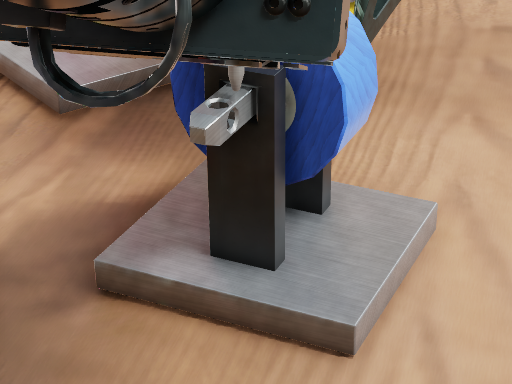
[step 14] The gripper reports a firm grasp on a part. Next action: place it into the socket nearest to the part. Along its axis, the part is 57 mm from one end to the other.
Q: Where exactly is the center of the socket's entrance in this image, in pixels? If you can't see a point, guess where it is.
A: (218, 103)
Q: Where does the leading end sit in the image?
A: (236, 90)
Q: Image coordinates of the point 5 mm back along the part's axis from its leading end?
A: (236, 76)
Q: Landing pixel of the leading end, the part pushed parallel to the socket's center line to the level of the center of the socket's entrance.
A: (236, 99)
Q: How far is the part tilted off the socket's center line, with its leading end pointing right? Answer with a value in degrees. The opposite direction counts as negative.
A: -1
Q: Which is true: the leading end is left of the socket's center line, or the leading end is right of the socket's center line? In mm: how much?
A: right, 6 mm
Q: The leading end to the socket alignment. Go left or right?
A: left
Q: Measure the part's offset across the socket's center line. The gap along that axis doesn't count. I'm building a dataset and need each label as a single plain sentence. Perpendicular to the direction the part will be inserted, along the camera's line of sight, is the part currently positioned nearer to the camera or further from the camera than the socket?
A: It is positioned further from the camera.
